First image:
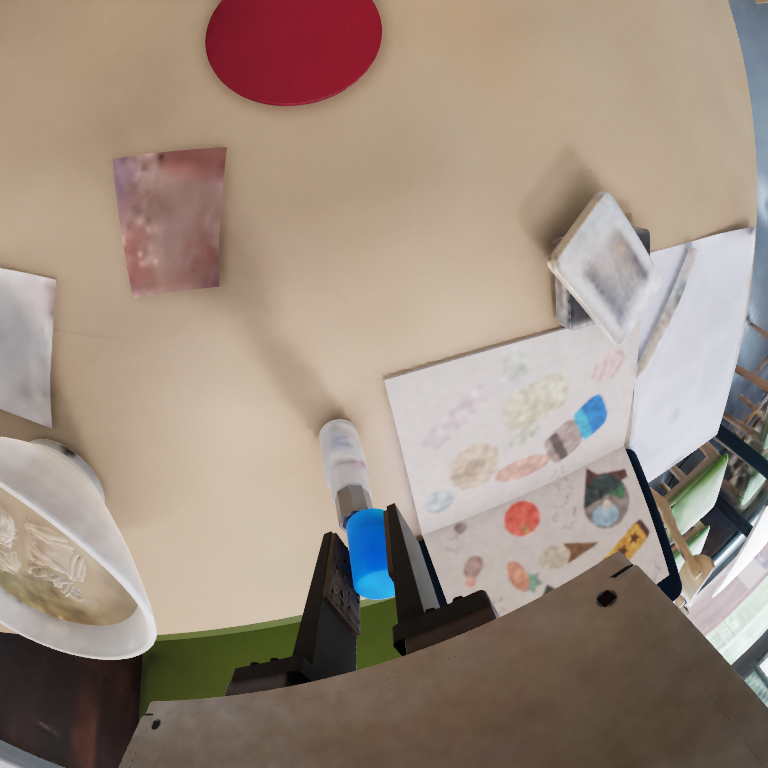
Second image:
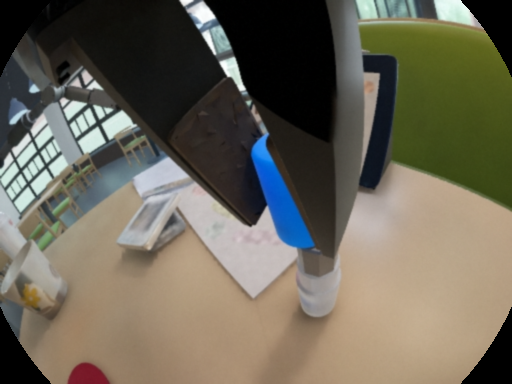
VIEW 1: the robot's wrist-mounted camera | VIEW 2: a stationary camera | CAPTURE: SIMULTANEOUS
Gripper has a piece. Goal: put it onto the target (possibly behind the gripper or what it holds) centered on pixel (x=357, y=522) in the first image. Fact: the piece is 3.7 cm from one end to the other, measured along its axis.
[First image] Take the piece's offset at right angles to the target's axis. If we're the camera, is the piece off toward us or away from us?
toward us
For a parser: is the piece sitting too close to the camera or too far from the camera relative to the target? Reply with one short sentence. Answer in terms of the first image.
It is too close to the camera.
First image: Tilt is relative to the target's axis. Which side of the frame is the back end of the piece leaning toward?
Left
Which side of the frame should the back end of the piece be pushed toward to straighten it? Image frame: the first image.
Right
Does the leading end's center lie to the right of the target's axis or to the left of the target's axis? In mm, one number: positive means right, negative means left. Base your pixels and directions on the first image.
5.8
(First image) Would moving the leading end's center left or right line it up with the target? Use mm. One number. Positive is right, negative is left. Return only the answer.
-5.8
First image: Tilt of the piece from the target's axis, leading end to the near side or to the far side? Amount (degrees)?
far side, 3.0°
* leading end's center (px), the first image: x=370, y=525
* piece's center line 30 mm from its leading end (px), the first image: x=379, y=572
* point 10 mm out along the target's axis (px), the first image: x=361, y=537
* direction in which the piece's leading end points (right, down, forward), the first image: [-0.16, -0.41, 0.90]
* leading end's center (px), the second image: x=304, y=223
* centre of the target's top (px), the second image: x=317, y=235
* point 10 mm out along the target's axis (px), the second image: x=316, y=219
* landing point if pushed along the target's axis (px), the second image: x=305, y=231
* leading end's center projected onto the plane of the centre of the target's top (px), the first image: x=368, y=518
